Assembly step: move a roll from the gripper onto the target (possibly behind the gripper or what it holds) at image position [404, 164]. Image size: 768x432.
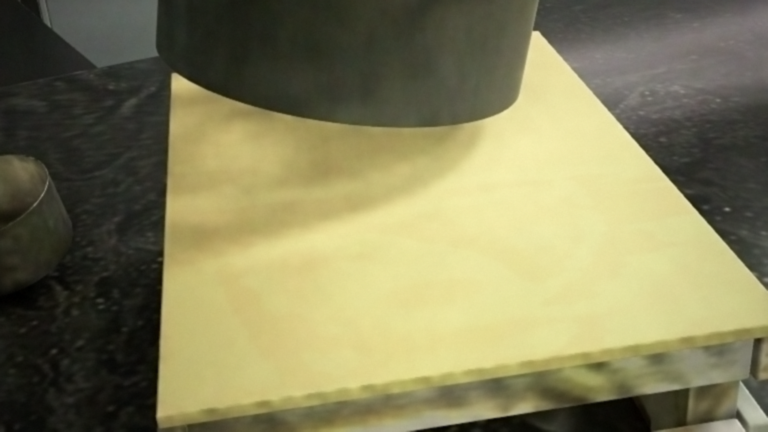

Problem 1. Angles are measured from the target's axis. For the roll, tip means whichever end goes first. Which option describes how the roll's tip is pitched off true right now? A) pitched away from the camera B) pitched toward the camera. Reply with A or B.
B
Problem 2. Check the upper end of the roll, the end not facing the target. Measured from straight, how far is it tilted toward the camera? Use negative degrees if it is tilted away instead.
-4°
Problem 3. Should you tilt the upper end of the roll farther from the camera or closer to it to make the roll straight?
closer
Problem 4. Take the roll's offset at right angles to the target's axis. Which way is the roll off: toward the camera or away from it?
Away from the camera, 24.0 mm.
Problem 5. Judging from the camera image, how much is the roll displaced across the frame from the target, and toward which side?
13.1 mm toward the left
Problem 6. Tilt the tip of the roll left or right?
Right
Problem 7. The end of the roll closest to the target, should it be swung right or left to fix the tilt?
It should be swung right.
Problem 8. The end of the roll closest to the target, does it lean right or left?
It leans left.
